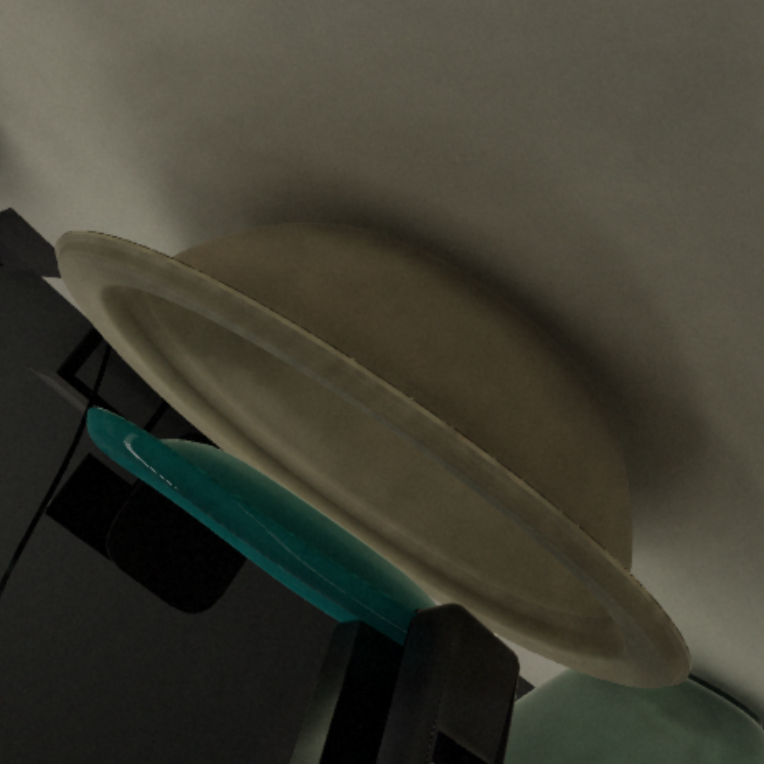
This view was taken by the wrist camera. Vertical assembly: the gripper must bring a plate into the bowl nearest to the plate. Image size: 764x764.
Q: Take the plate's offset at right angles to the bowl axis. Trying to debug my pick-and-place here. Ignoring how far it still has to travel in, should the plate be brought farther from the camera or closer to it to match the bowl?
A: Farther
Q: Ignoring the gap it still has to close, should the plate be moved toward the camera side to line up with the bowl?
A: No
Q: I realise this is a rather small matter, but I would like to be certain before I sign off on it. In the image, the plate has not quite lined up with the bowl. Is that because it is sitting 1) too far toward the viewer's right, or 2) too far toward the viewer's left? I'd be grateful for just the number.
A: 1
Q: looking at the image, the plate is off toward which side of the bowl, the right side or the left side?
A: the right side
